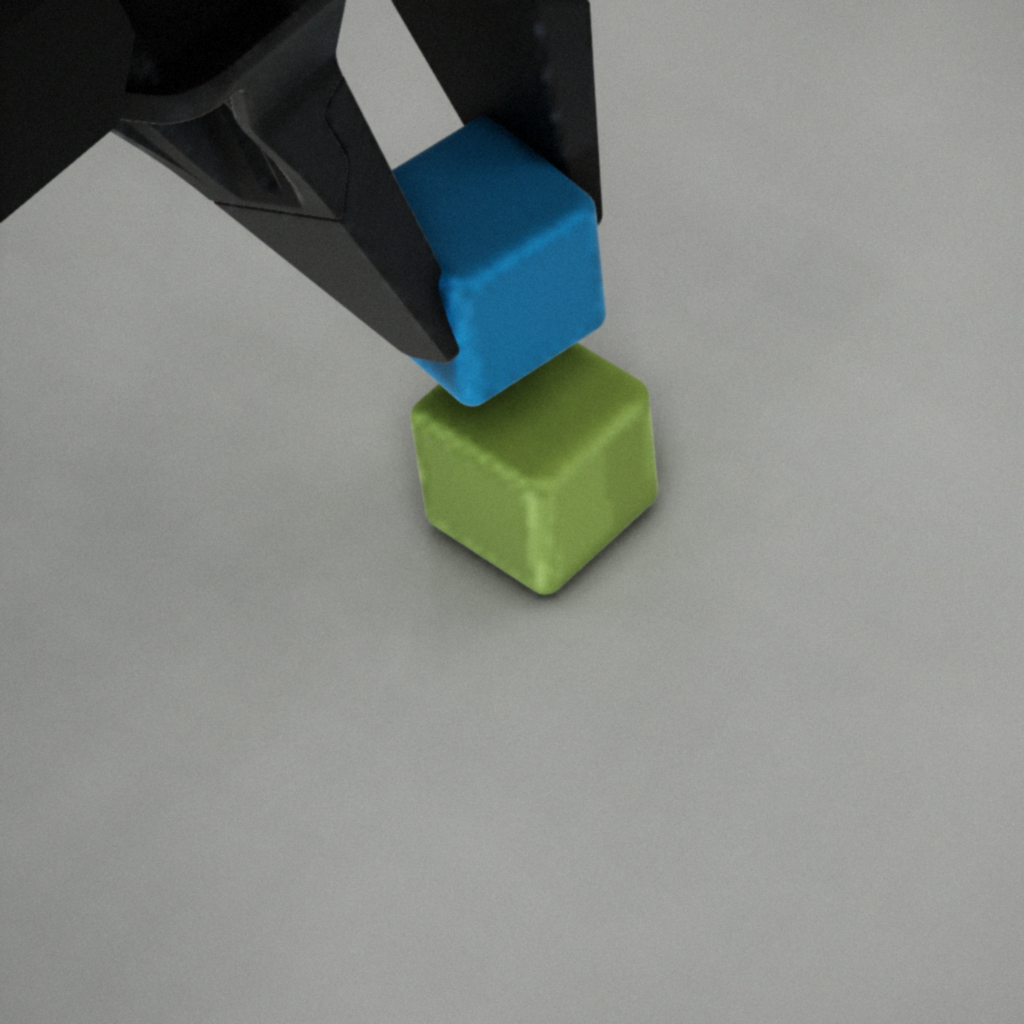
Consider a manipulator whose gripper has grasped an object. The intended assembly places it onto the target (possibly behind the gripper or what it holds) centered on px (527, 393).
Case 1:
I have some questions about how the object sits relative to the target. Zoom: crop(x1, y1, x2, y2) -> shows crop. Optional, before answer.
crop(250, 80, 760, 590)
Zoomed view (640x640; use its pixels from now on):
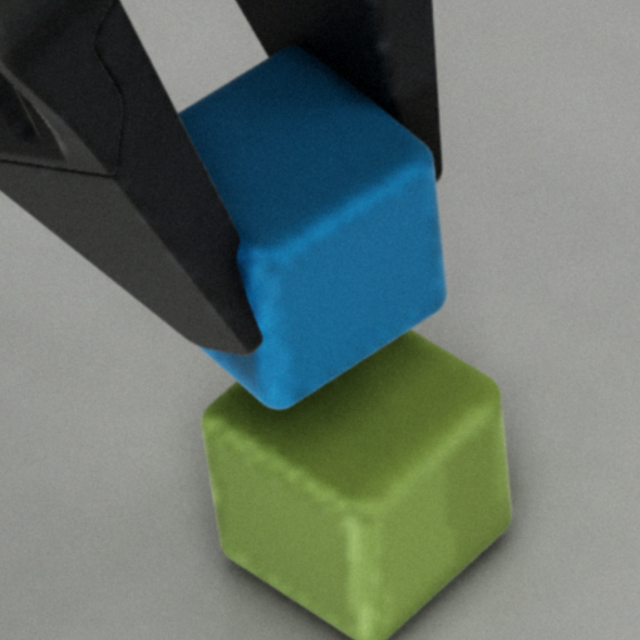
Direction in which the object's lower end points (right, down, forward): [0.09, 0.65, 0.75]
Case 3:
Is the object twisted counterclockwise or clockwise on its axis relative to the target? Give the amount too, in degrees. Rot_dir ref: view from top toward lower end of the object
9° clockwise
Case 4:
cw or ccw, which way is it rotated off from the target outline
cw
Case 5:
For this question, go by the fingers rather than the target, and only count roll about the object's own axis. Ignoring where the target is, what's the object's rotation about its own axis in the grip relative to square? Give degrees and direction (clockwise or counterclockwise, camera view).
12° clockwise
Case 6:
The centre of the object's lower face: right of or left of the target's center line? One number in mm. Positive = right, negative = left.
-4.4
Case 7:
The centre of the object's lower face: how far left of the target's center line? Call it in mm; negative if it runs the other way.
4.4
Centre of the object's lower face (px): (298, 307)
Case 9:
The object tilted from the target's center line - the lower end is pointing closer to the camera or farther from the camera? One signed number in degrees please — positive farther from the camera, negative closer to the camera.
0
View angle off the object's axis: 44°
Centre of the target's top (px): (348, 393)
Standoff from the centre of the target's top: 10.6 mm
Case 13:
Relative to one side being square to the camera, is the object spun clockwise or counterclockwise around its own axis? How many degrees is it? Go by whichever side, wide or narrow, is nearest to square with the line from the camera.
33° counterclockwise
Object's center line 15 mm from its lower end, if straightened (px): (285, 216)
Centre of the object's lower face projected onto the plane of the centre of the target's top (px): (306, 369)
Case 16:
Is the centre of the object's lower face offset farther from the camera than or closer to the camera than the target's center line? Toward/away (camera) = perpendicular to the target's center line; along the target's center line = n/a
Farther
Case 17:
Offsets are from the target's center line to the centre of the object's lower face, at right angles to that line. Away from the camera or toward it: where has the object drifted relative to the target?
Away from it
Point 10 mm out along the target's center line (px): (340, 335)
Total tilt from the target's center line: 0°
